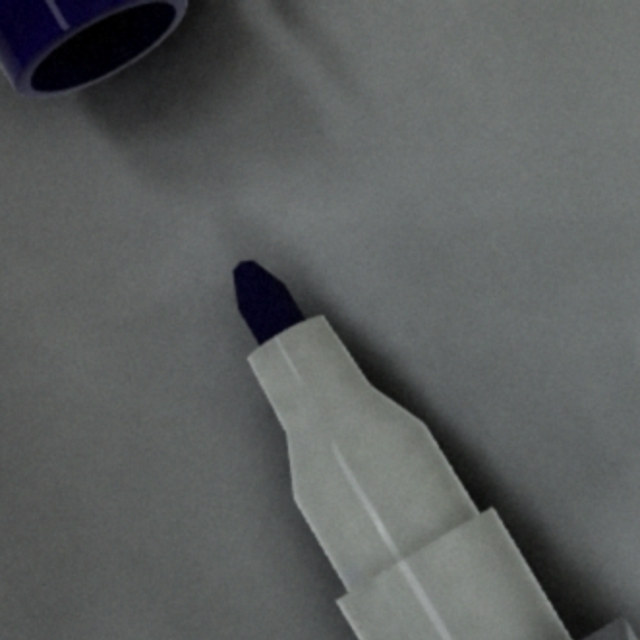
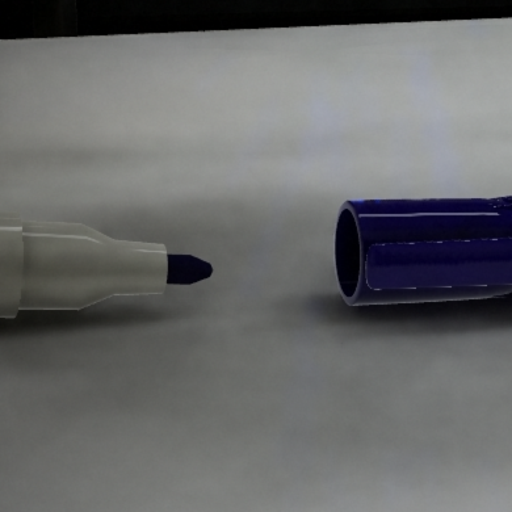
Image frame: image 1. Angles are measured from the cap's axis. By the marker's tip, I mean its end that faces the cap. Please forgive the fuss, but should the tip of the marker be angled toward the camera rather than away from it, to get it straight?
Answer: Yes
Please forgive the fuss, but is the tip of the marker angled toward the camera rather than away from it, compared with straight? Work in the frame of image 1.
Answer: No
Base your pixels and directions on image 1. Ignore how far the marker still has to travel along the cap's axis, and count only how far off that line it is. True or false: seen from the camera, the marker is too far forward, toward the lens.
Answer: False
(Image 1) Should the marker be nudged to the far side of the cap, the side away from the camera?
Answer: No
